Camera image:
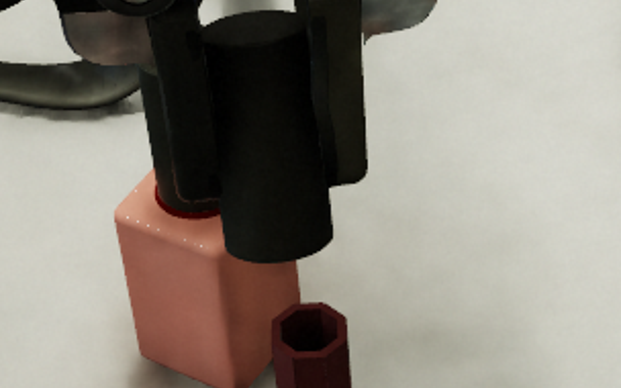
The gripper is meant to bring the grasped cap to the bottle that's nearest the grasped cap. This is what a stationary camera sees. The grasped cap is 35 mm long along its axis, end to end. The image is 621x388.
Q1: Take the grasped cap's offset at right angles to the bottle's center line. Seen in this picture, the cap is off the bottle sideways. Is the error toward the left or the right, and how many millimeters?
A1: Toward the left, 3.1 mm
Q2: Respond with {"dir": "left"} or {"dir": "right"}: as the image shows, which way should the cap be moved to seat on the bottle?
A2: {"dir": "right"}
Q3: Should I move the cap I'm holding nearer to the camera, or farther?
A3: I should move it nearer.
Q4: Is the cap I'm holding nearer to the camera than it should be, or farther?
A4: It's farther than it should be.
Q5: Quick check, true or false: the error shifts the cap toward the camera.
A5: False
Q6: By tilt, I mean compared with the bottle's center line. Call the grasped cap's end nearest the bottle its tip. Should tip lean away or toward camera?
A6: away
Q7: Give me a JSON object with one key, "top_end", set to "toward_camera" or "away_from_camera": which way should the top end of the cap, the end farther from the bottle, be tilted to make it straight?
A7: {"top_end": "toward_camera"}
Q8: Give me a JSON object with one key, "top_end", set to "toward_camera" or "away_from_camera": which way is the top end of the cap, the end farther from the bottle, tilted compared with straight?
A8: {"top_end": "away_from_camera"}
